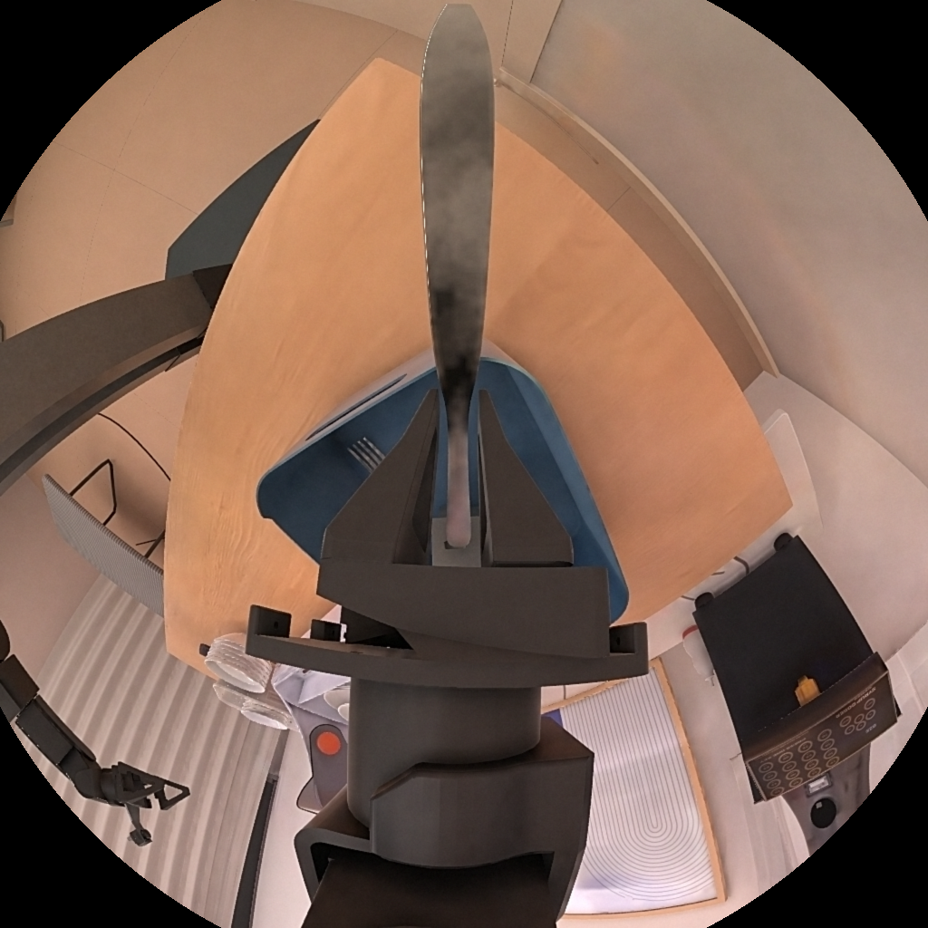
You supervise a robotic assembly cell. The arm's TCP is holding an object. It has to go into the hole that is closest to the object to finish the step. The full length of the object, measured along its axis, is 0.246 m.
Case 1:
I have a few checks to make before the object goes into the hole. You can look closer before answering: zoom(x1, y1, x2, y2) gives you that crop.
zoom(420, 480, 520, 580)
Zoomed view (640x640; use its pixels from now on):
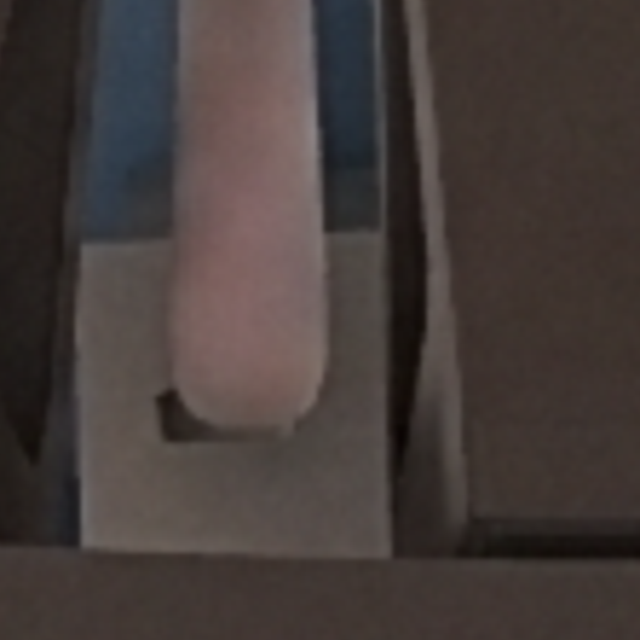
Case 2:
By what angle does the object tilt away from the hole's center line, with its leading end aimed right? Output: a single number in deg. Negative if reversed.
-1
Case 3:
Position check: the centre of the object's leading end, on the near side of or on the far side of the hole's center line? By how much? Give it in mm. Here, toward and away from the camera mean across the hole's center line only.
6 mm to the near side
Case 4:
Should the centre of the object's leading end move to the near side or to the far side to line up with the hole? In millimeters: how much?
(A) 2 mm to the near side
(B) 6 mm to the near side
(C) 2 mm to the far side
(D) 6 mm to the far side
D
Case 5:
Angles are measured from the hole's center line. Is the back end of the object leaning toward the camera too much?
No
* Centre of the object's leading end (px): [249, 415]
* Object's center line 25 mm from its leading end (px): [248, 292]
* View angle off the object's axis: 26°
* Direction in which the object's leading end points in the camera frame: [-0.01, 0.63, 0.78]
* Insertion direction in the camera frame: [0.00, 0.49, 0.87]
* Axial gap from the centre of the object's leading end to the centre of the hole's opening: 17 mm
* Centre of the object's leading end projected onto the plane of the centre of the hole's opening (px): [251, 461]
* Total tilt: 10°
